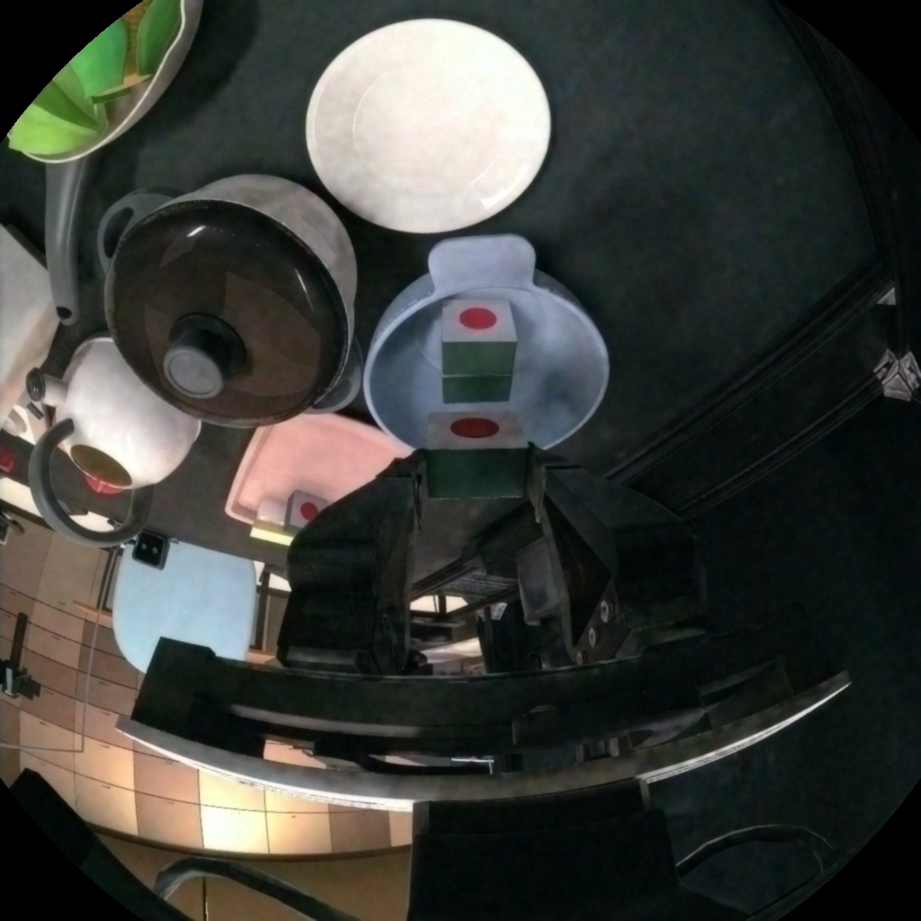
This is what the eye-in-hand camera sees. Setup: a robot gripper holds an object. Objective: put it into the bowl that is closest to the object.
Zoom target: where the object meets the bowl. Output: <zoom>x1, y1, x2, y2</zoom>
<zoom>300, 110, 750, 560</zoom>
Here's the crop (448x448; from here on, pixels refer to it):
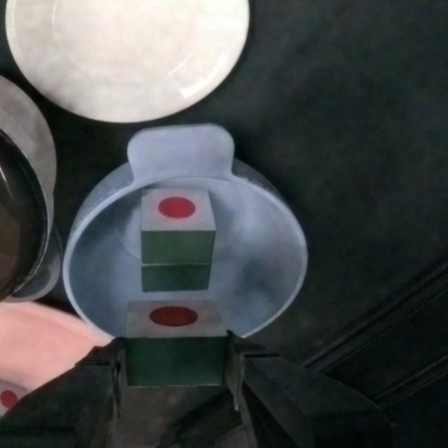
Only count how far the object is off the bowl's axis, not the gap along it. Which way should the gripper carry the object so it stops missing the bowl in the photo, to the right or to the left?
It should carry it to the right.
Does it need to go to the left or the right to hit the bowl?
right
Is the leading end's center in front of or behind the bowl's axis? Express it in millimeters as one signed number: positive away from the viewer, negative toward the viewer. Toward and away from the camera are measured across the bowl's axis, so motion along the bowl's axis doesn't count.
-1.5
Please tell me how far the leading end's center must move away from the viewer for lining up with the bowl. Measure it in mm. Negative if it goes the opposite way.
1.5
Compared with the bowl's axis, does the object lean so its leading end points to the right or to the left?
Left
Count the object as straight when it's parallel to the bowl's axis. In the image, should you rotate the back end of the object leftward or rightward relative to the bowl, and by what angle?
Leftward, 2°
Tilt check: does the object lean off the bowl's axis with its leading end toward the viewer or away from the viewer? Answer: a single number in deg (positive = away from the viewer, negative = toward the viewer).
27
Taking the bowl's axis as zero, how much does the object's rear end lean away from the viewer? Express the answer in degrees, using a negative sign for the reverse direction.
-27
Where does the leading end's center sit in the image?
[170, 321]
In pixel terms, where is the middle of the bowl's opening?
[188, 282]
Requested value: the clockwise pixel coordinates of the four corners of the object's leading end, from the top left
[128, 300], [212, 299], [210, 341], [130, 342]
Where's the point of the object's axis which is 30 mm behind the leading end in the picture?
[175, 354]
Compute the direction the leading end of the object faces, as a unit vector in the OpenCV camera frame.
[-0.03, -0.47, 0.88]
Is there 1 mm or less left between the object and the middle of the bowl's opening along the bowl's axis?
No
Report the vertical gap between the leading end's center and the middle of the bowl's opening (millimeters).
23.4 mm
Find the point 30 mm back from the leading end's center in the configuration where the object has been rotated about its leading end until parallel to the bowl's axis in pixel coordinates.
[176, 381]
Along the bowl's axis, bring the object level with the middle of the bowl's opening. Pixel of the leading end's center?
[166, 283]
